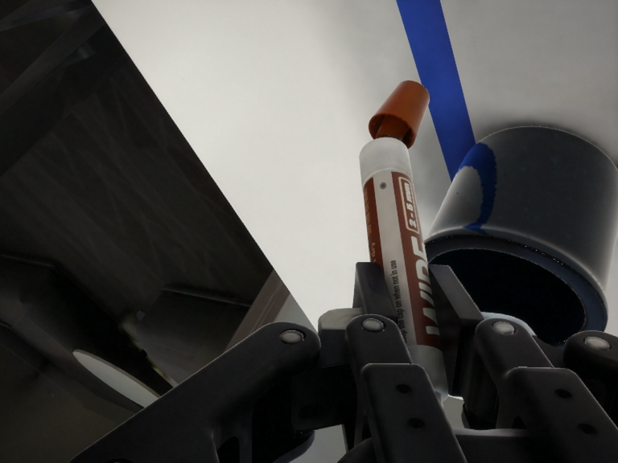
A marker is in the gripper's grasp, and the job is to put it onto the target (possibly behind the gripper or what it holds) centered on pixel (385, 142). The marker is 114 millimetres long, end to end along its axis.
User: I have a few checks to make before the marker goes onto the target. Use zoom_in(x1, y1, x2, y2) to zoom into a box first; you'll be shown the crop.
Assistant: zoom_in(330, 80, 450, 200)
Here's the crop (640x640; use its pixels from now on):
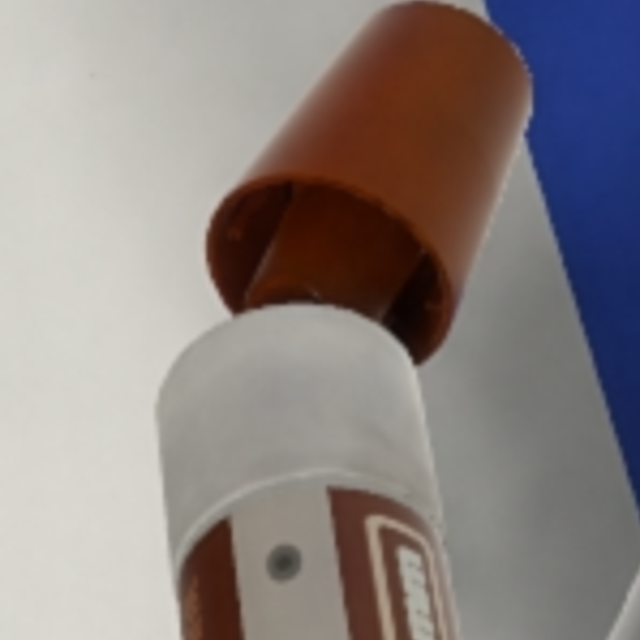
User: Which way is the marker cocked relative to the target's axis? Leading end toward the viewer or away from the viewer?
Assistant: away
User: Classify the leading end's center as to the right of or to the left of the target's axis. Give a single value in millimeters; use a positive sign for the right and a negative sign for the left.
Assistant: 1.7
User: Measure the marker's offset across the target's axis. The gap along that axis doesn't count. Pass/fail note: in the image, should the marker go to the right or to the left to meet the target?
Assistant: To the left
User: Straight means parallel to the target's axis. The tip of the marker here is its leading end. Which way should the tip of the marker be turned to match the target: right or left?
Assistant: Right
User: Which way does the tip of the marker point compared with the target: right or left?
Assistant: Left
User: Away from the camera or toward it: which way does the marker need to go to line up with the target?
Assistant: away
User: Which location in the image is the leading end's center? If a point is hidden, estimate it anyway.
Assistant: [286, 401]
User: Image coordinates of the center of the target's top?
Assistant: [297, 332]
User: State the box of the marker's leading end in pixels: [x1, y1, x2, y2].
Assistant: [155, 301, 417, 494]
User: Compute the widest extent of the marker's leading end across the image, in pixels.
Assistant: 264
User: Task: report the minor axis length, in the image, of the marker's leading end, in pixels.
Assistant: 190
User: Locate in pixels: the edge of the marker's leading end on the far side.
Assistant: [245, 492]
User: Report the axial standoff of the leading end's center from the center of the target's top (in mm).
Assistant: 6.8
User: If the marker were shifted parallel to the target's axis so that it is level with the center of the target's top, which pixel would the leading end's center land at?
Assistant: [323, 335]
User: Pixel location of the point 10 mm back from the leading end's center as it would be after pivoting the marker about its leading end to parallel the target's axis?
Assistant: [229, 501]
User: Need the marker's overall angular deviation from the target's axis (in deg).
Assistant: 27.3
